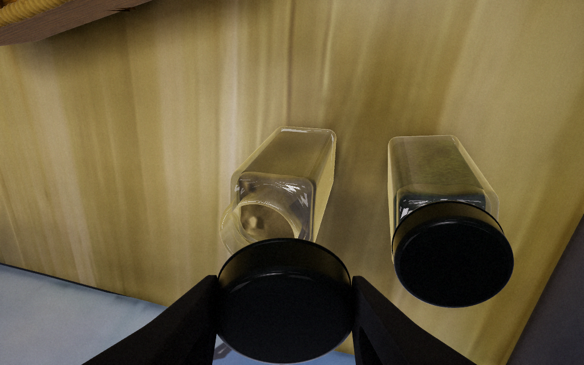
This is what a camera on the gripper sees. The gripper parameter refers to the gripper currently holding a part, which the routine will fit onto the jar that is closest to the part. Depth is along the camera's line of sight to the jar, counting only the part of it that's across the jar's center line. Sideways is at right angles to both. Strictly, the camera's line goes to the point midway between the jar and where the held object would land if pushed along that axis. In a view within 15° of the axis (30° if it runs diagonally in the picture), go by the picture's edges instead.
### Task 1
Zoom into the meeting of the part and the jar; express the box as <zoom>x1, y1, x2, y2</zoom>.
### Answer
<zoom>150, 65, 450, 365</zoom>
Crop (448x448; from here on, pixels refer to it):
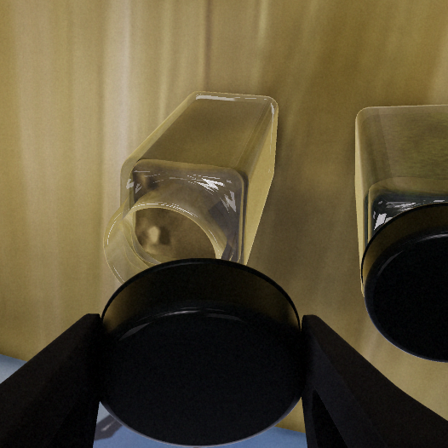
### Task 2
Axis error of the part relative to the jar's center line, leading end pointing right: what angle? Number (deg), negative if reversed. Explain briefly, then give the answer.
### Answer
Leading end at x=200, y=334
10 mm back along its center line: x=200, y=372
If it were straight, that would be at x=188, y=367
The difference has a component of 13.1 px right
At about 4.97 px/mm, that's 13.1 / 4.97 = 2.6 mm
Its tail end leans asin(2.6 / 10) = 15° that way, so its leading end points left
So: -15
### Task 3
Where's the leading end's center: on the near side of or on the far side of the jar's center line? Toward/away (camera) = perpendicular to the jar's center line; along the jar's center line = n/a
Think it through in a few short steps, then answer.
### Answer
Leading end at x=200, y=334, jar at x=162, y=257
Gap along the axis ≈ 34.1 mm
Pushed straight on, it lands at x=230, y=250
Its miss has a component of 35.9 px to the near side
Scale that way ≈ 2.87 px/mm
Offset = 35.9 / 2.87 = 12.5 mm
So: Near side
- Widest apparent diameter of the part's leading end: 200 px
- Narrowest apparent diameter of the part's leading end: 141 px
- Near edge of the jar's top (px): x=184, y=206
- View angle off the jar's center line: 38°
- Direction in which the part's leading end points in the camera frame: [-0.02, -0.51, 0.86]
